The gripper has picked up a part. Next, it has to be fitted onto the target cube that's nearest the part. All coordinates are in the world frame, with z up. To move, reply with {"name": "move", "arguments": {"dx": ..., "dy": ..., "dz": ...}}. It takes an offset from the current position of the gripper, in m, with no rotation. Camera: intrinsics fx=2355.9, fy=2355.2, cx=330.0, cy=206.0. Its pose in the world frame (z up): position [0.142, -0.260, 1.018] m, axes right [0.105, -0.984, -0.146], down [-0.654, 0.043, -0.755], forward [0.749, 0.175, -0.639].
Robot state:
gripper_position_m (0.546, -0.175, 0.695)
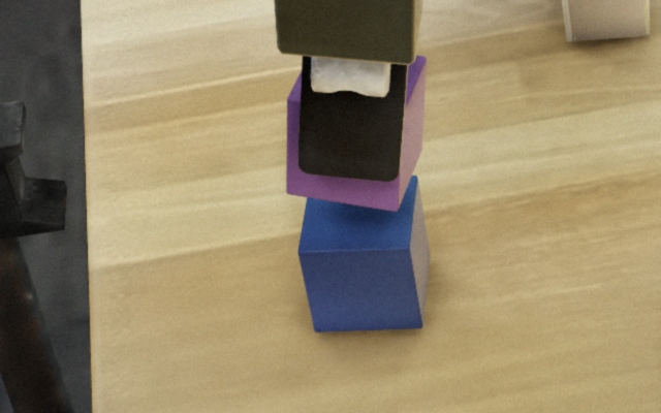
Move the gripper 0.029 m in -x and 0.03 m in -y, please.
{"name": "move", "arguments": {"dx": -0.029, "dy": -0.030, "dz": 0.000}}
